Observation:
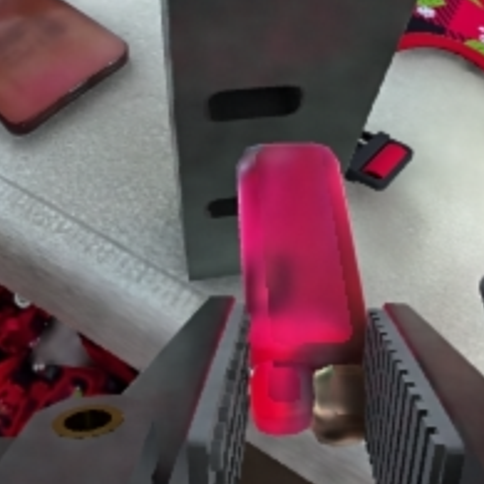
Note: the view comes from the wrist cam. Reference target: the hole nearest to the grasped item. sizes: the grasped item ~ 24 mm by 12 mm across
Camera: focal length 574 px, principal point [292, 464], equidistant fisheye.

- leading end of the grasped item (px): [285, 155]
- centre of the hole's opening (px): [254, 103]
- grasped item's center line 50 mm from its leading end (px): [306, 324]
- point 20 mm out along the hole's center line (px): [267, 161]
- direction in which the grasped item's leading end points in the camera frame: [-0.09, -0.95, 0.29]
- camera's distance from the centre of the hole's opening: 16.1 cm
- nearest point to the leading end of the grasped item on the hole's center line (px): [268, 164]
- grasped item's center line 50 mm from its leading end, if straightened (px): [328, 344]
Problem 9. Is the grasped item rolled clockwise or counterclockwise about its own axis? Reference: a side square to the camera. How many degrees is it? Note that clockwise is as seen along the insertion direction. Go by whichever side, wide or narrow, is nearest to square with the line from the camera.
clockwise, 8°
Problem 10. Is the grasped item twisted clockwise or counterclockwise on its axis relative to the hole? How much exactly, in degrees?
counterclockwise, 3°
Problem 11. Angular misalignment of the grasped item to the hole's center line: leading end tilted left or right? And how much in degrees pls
right, 4°
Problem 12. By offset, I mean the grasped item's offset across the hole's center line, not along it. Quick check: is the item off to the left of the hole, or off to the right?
It's off to the right.
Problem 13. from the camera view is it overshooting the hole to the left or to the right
to the right
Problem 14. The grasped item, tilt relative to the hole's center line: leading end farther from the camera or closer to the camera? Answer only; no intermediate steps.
farther
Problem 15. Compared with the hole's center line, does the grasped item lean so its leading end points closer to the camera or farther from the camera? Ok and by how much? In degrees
farther, 14°
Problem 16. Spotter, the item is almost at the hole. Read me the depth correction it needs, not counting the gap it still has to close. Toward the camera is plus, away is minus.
-2.6 mm
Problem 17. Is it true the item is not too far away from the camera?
Yes
